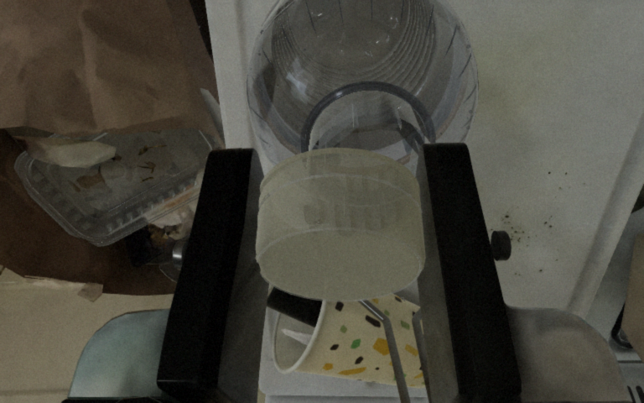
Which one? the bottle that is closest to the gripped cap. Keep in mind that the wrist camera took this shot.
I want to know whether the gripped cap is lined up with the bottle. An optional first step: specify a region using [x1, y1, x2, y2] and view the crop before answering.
[140, 0, 490, 350]
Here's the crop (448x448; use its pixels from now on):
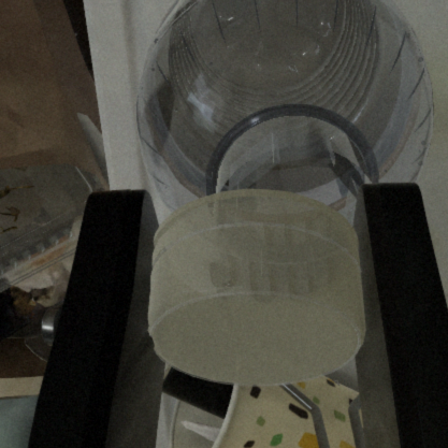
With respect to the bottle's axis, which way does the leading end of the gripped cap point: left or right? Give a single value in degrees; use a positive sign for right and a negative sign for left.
3
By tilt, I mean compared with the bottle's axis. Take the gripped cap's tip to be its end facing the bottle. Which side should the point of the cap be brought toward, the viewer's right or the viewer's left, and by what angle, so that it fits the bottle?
The viewer's left, 3°
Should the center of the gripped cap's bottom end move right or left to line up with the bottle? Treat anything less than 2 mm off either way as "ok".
Right
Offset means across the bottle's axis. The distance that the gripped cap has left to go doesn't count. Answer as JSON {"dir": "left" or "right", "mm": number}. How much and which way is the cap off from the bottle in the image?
{"dir": "left", "mm": 6.0}
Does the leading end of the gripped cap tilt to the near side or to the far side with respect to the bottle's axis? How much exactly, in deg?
23° to the near side
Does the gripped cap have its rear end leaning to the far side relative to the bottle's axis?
Yes
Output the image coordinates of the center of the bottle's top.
(295, 222)
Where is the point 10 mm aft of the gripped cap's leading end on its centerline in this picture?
(254, 322)
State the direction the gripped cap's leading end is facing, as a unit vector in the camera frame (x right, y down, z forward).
[0.03, -0.82, 0.57]
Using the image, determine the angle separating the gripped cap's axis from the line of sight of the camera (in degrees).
55
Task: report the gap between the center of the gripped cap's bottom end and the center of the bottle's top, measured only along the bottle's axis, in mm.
9.5
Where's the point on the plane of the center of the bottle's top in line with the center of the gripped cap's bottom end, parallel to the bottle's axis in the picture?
(254, 222)
